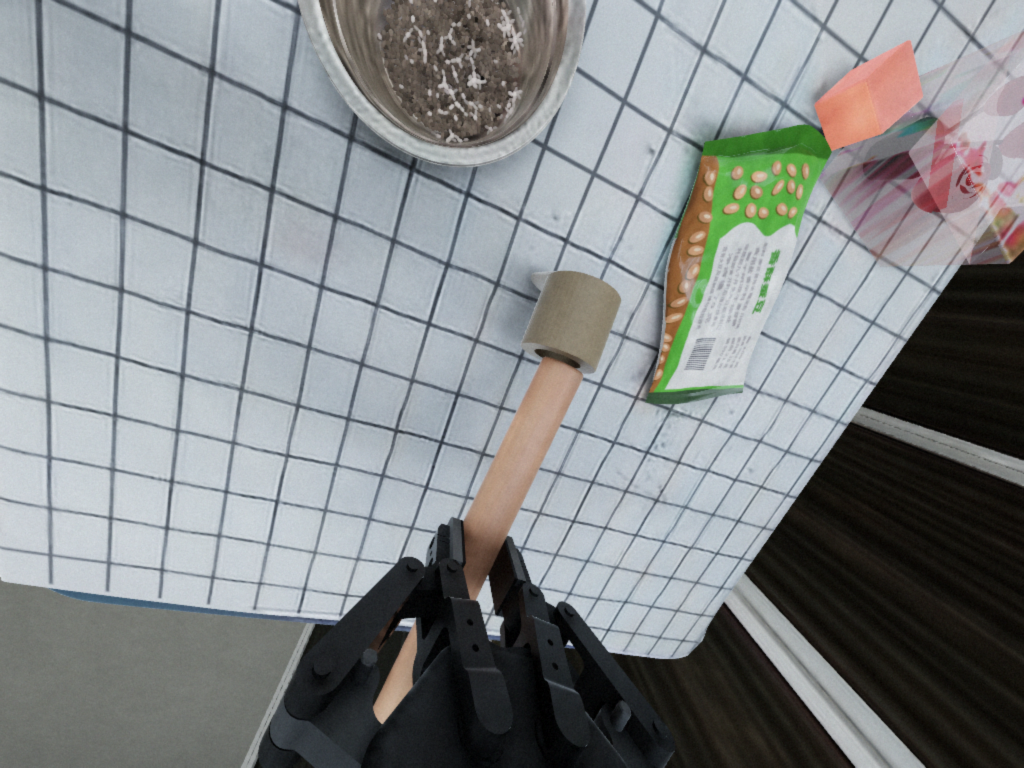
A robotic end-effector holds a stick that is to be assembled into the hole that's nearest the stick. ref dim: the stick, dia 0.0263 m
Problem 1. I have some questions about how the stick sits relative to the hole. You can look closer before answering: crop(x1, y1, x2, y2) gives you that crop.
crop(450, 280, 690, 520)
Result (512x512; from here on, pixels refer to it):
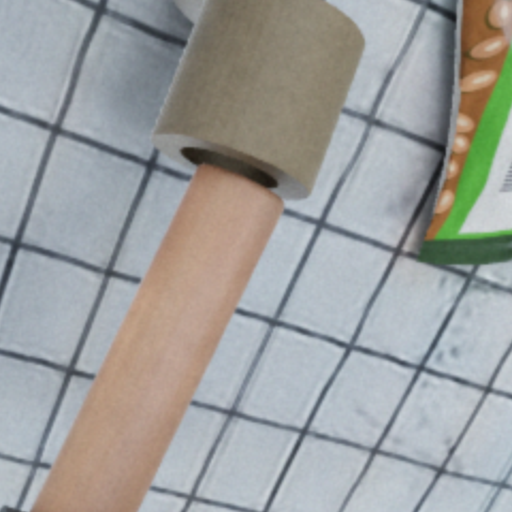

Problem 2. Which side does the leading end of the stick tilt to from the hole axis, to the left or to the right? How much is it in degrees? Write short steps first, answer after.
Leading end at [242, 182]
50 mm back along its center line: [163, 346]
If it were straight, that would be at [177, 354]
The difference has a component of 16.3 px to the left
At about 3.72 px/mm, that's 16.3 / 3.72 = 4.4 mm
Its rear end leans asin(4.4 / 50) = 5° that way, so its leading end points to the right
=> 5 deg right

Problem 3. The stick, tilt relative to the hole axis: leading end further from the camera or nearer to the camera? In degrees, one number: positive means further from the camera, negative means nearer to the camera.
-4

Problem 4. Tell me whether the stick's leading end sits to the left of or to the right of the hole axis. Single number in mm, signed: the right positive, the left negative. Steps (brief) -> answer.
Leading end at [242, 182], hole at [228, 168]
Gap along the axis ≈ 3.3 mm
Pushed straight in, it lands at [246, 171]
Its miss has a component of 18.2 px to the right
Scale that way ≈ 3.61 px/mm
Offset = 18.2 / 3.61 = 5.0 mm
=> 5.0

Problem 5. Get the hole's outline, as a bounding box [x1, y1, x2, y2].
[179, 147, 278, 188]

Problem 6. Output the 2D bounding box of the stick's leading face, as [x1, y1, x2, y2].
[200, 160, 286, 202]
